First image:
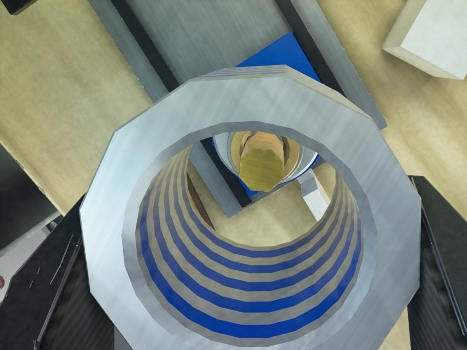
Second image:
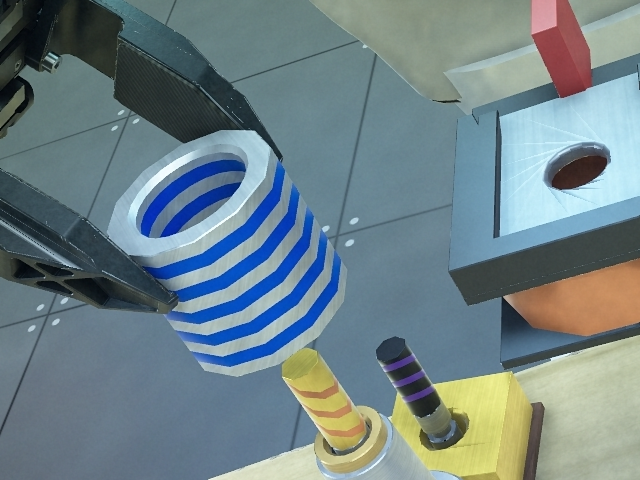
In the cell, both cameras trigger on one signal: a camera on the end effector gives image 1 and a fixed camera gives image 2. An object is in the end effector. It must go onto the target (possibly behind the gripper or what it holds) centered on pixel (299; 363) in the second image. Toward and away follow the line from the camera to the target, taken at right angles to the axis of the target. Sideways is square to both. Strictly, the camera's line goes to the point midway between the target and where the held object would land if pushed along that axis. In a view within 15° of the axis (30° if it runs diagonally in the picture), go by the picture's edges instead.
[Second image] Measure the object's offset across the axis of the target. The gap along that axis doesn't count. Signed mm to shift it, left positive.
1 mm

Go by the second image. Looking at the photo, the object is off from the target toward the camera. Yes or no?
Yes
